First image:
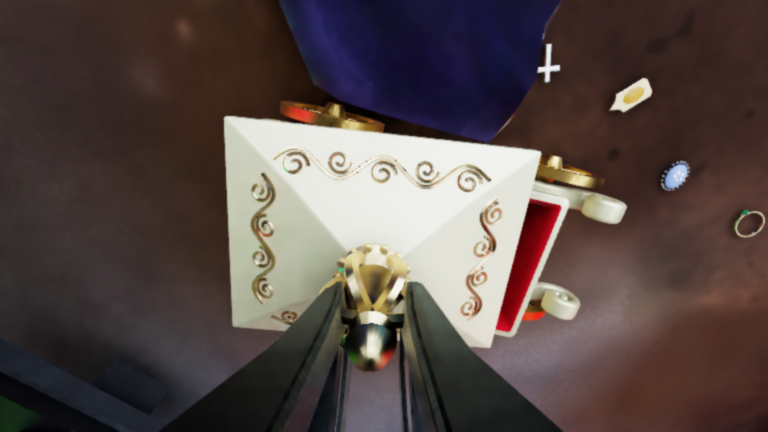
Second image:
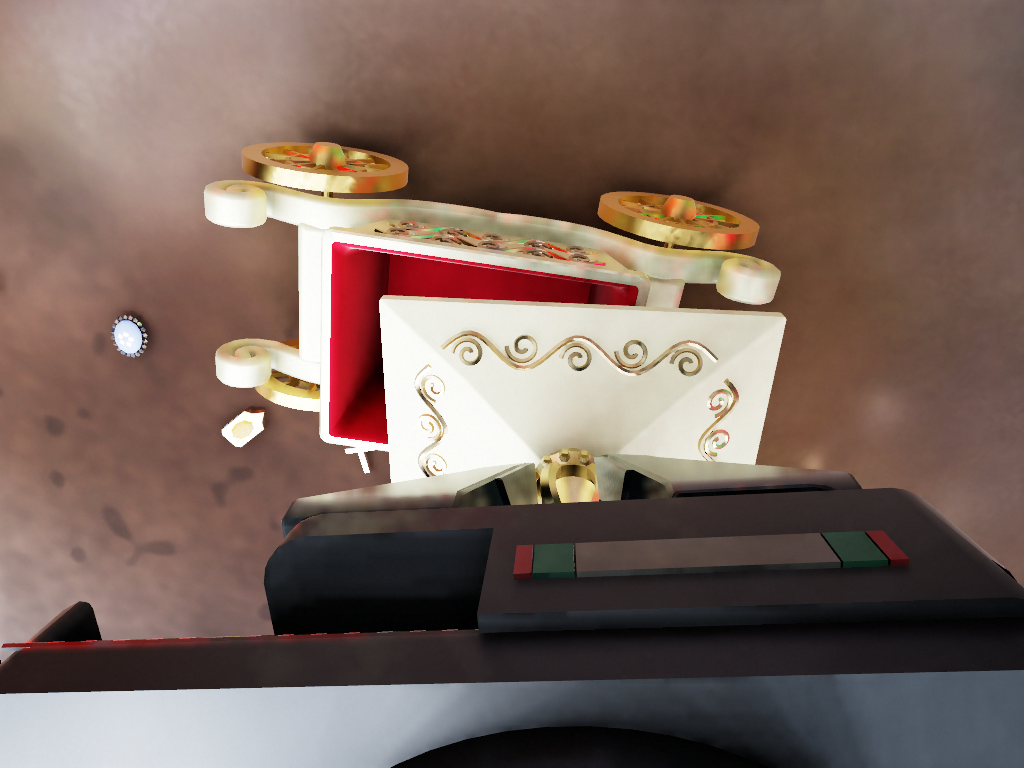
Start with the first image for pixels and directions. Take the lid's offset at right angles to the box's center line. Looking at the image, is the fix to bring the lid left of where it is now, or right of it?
The fix is to bring it right.

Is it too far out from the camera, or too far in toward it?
Too far in toward the camera, 17.8 mm.

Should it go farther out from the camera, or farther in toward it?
Farther out from the camera, 17.8 mm.

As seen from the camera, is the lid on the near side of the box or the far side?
near

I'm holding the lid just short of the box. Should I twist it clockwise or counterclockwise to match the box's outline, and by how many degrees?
Clockwise, 6.8 degrees.

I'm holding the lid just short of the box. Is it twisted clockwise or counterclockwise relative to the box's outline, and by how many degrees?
Counterclockwise, 6.8 degrees.
